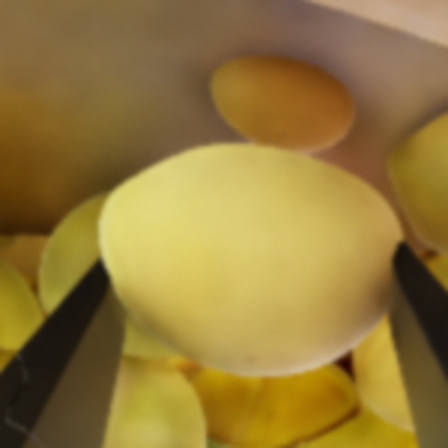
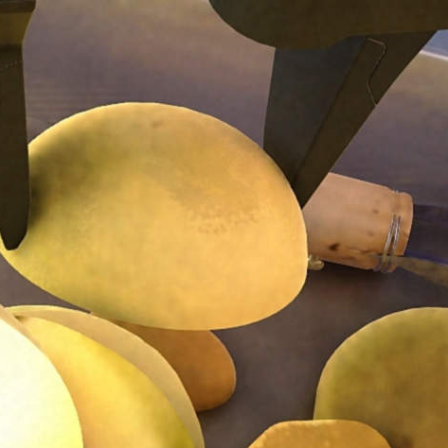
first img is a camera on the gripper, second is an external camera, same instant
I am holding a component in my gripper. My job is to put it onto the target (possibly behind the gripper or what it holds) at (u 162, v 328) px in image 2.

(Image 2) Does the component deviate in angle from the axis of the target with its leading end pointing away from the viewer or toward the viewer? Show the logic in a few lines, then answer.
If it were straight, the component would be seen about 47° from end-on
It's seen about 54° from end-on
Its rear end leans 54 - 47 = 7° away from the viewer, so its leading end points toward the viewer
So: Toward
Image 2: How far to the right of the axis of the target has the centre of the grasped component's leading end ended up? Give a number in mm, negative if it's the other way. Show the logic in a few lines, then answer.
Leading end at [148, 241], target at [162, 328]
Gap along the axis ≈ 30.6 mm
Pushed straight on, it lands at [125, 332]
Its miss has a component of 34.5 px to the left
Scale that way ≈ 4.21 px/mm
Offset = 34.5 / 4.21 = 8.2 mm
So: -8.2
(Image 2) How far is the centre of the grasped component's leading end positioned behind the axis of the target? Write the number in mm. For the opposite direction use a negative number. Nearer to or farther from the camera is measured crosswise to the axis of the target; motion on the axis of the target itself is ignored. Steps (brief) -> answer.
Image 2: leading end at [148, 241], target at [162, 328]
Image 1: leading end at [254, 245], target at [286, 136]
Let g be the gap along the axis, d the offset away from image 2's camera, and s the offset to the right in image 2
s ≈ -8.2 mm
In image 2 it looks 17.5 mm out along the axis: 0.69 g + 0.73 d + 0.01 s = 17.5
In image 1 it looks 23.7 mm out along the axis: 0.78 g - 0.54 d + 0.31 s = 23.7
Solving: g = 30.4 mm, d = -4.7 mm
So: -4.7
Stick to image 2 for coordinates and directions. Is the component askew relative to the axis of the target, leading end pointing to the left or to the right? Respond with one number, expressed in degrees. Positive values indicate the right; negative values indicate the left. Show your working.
Leading end at [148, 241]
20 mm back along its center line: [160, 164]
If it were straight, that would be at [165, 172]
The difference has a component of 6.4 px to the left
At about 4.8 px/mm, that's 6.4 / 4.8 = 1.3 mm
Its rear end leans asin(1.3 / 20) = 4° that way, so its leading end points to the right
So: 4
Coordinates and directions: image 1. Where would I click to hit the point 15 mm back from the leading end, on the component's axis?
[257, 302]
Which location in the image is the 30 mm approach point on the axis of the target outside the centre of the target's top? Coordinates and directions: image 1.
[296, 240]
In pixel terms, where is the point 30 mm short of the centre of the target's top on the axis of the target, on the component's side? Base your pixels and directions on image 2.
[187, 238]
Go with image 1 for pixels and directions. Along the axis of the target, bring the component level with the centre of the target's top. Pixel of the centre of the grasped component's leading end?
[249, 139]
